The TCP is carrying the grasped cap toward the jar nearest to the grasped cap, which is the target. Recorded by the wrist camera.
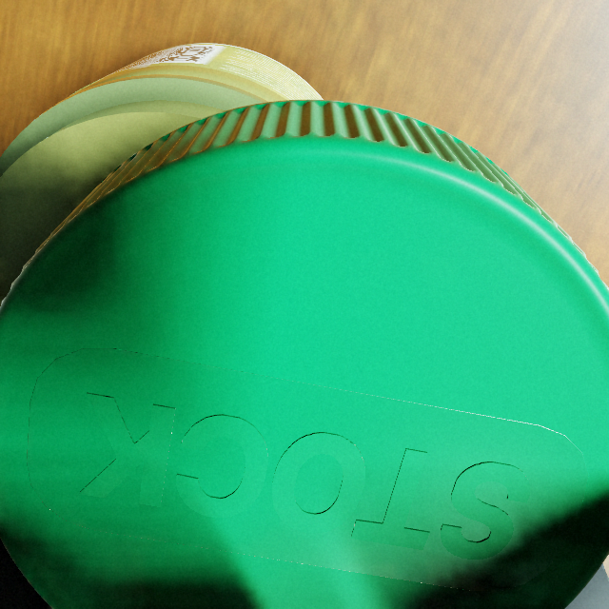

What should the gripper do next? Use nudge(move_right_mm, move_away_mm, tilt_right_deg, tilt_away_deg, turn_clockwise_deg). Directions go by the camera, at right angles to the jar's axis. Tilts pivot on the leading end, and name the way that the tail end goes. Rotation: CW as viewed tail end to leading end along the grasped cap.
nudge(-20.6, 5.2, 1, 1, 0)
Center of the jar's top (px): (165, 313)
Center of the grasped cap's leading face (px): (308, 380)
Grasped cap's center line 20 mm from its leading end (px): (308, 481)
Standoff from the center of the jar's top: 20.6 mm
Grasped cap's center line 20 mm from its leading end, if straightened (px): (310, 485)
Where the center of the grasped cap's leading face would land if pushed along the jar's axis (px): (306, 308)
